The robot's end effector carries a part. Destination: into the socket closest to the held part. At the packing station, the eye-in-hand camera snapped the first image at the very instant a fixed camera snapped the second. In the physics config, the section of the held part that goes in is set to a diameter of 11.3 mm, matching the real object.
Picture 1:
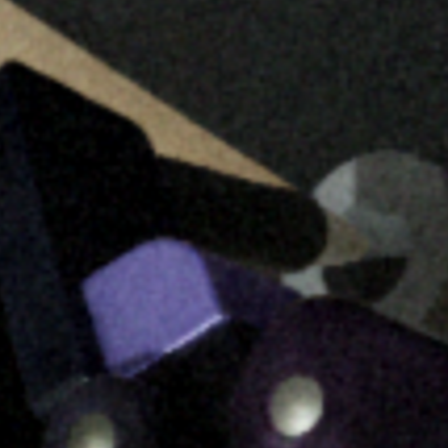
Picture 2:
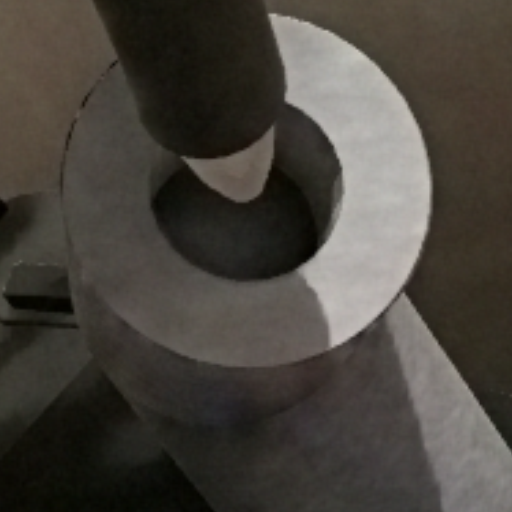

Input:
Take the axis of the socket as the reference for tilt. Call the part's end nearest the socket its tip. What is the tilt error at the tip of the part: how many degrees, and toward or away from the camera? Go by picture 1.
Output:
14° away from the camera

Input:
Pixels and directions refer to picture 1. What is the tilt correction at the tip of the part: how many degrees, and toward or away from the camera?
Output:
14° toward the camera

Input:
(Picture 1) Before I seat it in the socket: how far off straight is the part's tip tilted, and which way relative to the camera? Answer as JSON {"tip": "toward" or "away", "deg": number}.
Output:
{"tip": "away", "deg": 14}

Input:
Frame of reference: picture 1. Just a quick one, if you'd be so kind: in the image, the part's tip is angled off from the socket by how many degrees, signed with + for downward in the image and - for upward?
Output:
-5°

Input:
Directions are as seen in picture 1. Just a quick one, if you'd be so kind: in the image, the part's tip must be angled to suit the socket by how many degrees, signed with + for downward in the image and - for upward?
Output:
+5°
